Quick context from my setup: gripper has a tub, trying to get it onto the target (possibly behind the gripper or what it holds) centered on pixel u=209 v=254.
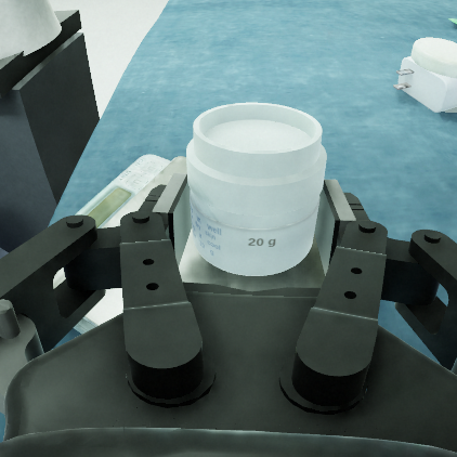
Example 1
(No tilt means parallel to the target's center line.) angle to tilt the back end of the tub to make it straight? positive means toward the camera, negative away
+10.0°
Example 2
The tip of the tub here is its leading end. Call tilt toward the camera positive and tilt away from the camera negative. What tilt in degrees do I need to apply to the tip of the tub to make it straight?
-10.0°
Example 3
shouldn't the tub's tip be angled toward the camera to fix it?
no
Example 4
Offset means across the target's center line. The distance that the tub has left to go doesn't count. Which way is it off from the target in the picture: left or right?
Right
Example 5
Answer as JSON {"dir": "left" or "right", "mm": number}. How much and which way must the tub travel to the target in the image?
{"dir": "left", "mm": 17.7}
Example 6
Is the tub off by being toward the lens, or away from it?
Away from the lens, 2.6 mm.
